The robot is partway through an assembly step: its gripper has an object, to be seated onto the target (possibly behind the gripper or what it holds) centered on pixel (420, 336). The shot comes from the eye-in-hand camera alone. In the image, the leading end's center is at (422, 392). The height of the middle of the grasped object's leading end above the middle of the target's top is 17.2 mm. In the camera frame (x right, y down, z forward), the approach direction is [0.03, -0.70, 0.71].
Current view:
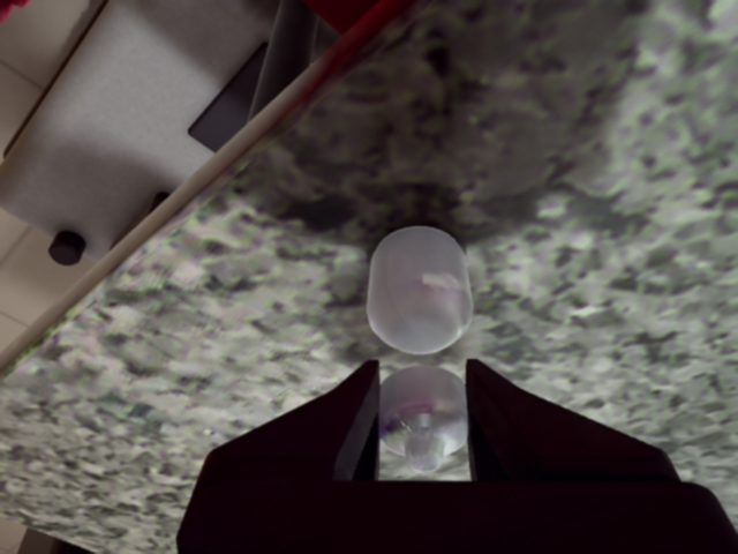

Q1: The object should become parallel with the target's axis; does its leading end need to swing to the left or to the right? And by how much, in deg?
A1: 0°
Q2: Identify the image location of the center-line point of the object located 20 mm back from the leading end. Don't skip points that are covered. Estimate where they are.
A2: (424, 461)
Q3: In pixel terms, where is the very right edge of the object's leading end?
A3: (467, 391)
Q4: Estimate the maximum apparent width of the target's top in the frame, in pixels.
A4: 63 px
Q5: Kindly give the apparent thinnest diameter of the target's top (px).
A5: 41 px
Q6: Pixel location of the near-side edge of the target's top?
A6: (419, 314)
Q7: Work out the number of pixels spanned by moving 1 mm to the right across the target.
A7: 3.7
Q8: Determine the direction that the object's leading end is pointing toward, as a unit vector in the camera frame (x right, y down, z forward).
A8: [0.03, -0.69, 0.72]
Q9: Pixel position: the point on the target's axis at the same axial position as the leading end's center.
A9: (422, 388)
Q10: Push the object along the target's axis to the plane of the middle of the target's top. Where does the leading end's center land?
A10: (420, 340)
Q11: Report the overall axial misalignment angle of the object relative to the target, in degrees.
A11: 1°
